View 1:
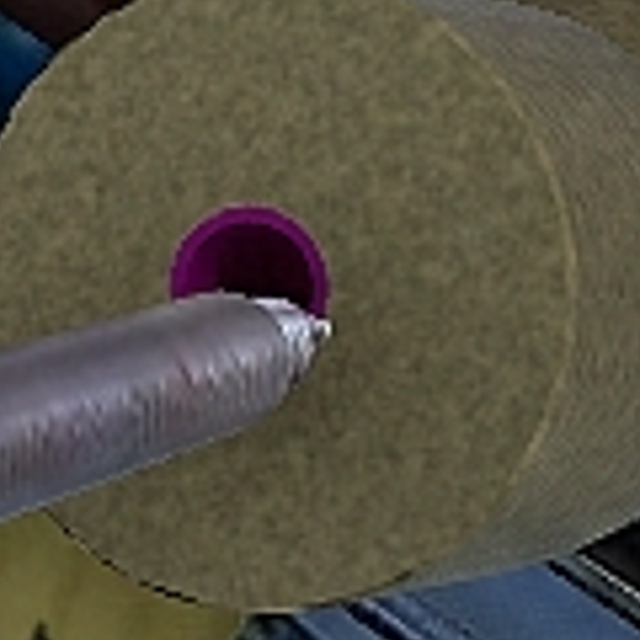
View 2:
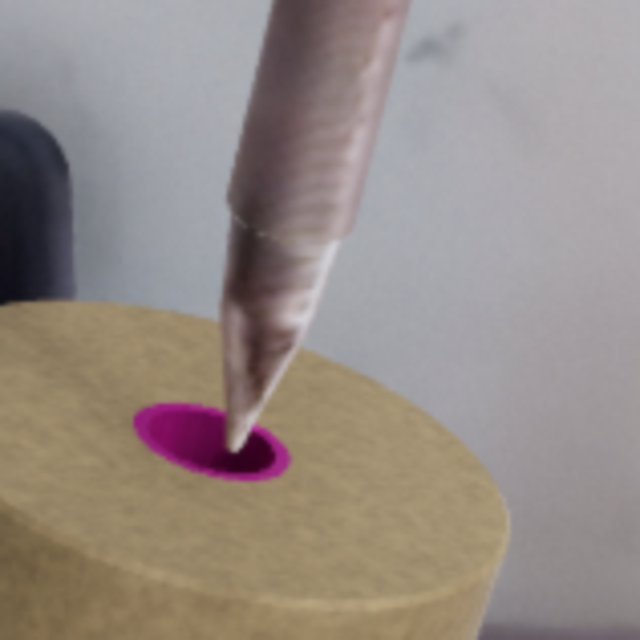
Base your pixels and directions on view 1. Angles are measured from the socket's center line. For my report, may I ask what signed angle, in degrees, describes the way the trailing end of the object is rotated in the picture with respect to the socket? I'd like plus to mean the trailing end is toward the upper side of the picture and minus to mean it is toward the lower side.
-6°
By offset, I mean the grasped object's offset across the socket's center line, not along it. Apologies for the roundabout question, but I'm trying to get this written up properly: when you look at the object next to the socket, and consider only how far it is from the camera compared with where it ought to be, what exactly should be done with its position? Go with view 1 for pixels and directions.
Move it farther from the camera
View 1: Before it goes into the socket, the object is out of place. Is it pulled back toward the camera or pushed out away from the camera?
Pulled back
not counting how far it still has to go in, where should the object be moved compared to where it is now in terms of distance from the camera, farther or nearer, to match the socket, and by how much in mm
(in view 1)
farther, 7.4 mm
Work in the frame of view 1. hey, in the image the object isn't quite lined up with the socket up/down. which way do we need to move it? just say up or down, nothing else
up
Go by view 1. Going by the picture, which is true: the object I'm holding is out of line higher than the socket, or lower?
lower
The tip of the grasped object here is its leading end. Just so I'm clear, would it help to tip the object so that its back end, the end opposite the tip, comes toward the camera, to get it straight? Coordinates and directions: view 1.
No
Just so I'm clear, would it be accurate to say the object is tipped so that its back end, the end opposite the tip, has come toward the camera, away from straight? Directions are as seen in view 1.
Yes
